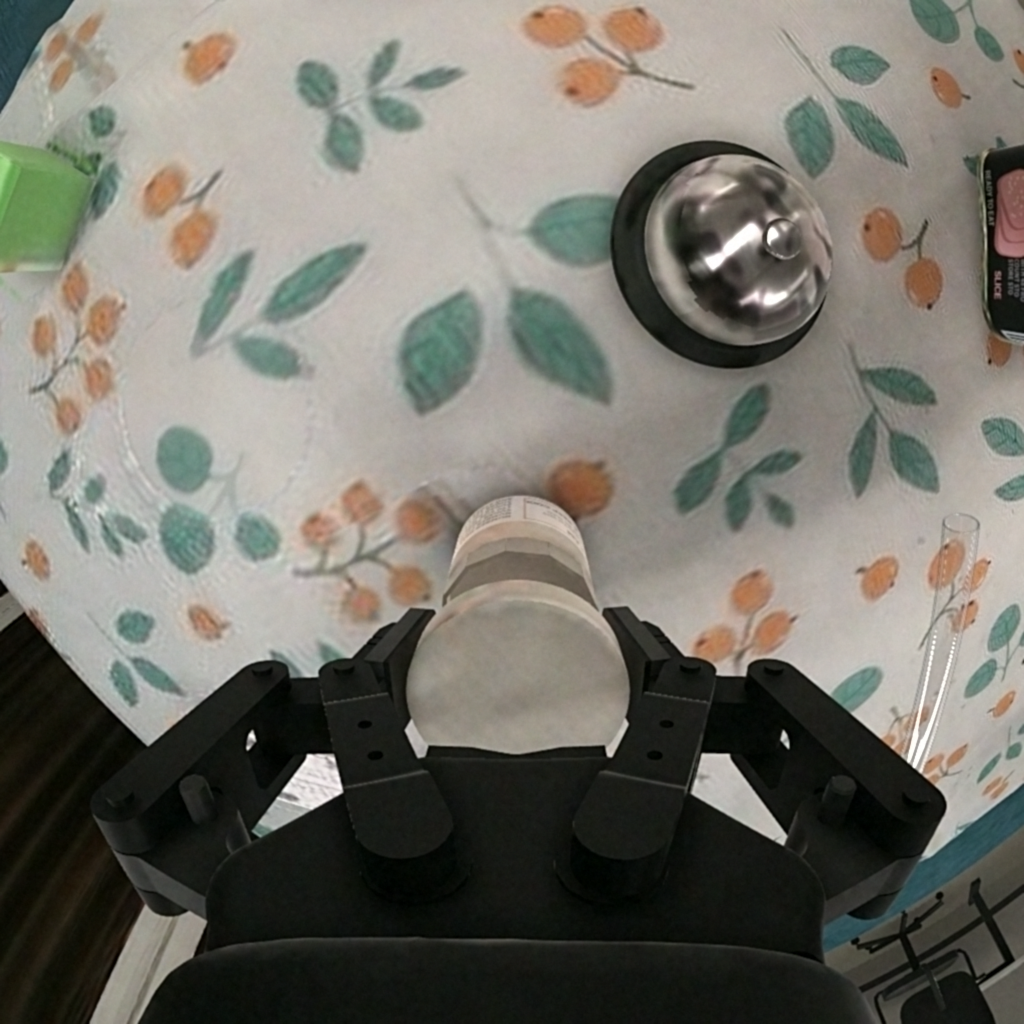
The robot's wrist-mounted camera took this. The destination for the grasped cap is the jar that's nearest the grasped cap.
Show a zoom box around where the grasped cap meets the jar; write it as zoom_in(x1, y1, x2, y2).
zoom_in(330, 490, 680, 840)
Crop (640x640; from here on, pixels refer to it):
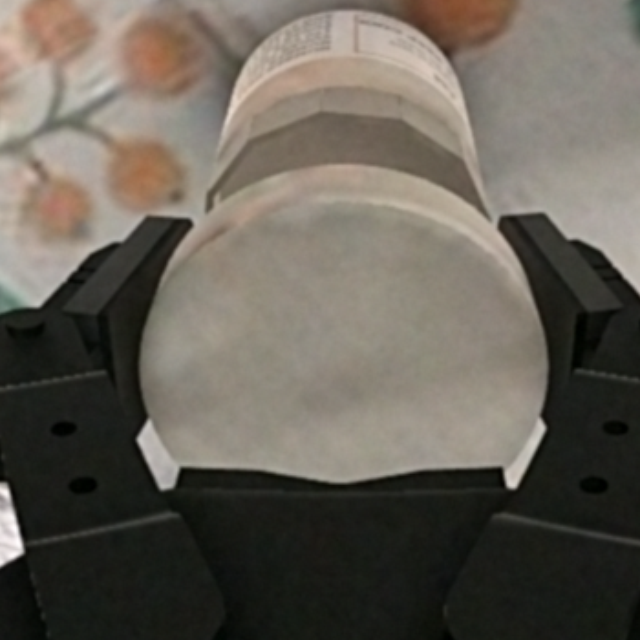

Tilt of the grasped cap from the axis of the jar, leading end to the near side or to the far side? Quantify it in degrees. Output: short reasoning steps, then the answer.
If it were straight, the grasped cap would be seen about 39° from end-on
It's seen about 30° from end-on
Its back end leans 39 - 30 = 9° to the near side, so its leading end points to the far side
Final answer: 9° to the far side

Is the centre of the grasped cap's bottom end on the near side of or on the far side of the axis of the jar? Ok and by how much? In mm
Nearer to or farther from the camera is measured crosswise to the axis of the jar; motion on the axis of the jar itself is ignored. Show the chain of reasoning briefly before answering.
Leading end at (344, 343), jar at (345, 241)
Gap along the axis ≈ 27.1 mm
Pushed straight on, it lands at (346, 240)
Its miss has a component of 1.0 px to the near side
Scale that way ≈ 4.97 px/mm
Offset = 1.0 / 4.97 = 0.2 mm
Final answer: 0.2 mm to the near side

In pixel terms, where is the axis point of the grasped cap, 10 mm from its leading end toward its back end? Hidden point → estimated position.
(343, 380)

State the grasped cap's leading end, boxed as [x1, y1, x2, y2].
[155, 164, 534, 490]

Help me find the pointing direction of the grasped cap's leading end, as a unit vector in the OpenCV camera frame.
[0.02, -0.21, 0.98]
